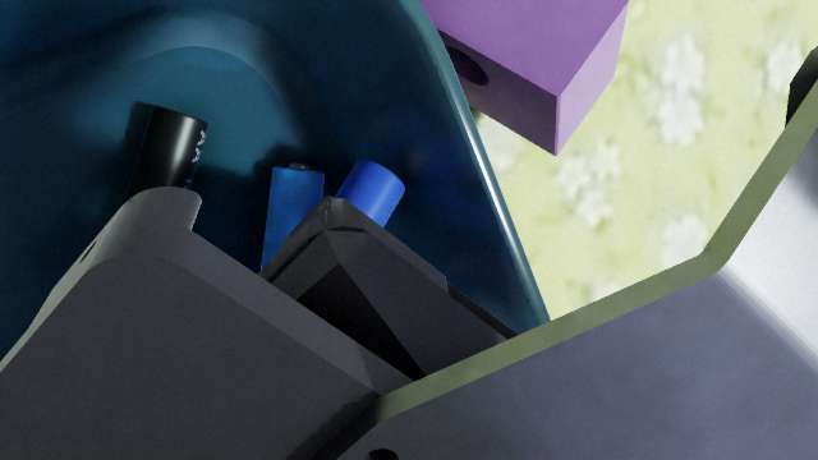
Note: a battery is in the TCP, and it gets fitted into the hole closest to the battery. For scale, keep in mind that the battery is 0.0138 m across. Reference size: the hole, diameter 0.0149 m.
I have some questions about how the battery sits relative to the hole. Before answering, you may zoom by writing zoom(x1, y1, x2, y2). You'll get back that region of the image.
zoom(290, 0, 550, 260)
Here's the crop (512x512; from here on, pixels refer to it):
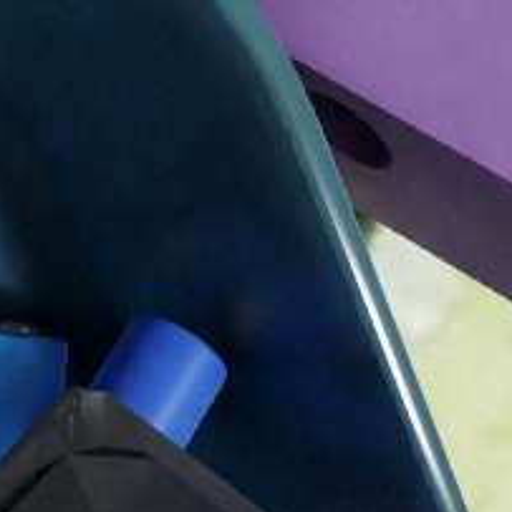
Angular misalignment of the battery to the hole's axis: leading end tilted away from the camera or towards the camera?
away
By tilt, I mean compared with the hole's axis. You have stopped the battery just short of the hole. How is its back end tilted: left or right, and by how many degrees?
Right, 5°
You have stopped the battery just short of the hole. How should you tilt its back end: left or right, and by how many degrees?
Left, 5°
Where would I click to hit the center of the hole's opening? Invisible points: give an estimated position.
[343, 130]
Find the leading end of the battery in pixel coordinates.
[186, 337]
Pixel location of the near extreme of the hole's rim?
[355, 113]
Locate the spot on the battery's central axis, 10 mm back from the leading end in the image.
[146, 402]
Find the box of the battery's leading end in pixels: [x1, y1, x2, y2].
[142, 306, 229, 367]
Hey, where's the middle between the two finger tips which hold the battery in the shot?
[99, 467]
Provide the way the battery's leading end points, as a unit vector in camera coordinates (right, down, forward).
[0.48, -0.82, 0.30]
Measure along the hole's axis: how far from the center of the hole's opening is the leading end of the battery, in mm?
33.0 mm
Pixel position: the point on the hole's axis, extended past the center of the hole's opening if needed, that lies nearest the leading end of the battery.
[189, 336]
